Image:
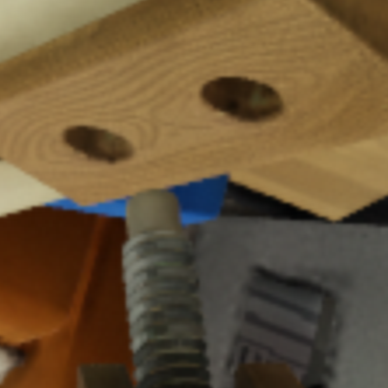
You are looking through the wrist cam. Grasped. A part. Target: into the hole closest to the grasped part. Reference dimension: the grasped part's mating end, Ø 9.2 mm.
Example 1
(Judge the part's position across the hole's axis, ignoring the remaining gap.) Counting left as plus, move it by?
-9.9 mm
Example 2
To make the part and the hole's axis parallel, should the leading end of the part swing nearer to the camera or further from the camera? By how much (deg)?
Nearer, 9.6°
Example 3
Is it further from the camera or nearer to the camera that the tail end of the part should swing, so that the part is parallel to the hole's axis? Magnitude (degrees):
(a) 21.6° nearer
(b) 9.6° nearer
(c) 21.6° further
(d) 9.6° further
d
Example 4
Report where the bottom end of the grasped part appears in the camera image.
(151, 201)
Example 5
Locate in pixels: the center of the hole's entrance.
(241, 100)
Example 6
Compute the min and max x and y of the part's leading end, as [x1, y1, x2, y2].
[125, 187, 177, 215]
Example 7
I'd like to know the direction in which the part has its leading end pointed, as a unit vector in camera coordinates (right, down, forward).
[0.00, -0.88, 0.47]
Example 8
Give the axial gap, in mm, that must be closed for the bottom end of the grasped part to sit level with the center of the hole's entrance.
21.8 mm
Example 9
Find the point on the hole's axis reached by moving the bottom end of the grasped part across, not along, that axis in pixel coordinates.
(212, 217)
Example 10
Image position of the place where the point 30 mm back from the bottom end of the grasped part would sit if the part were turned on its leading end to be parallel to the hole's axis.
(105, 374)
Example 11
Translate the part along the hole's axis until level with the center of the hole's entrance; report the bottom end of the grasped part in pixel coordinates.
(182, 85)
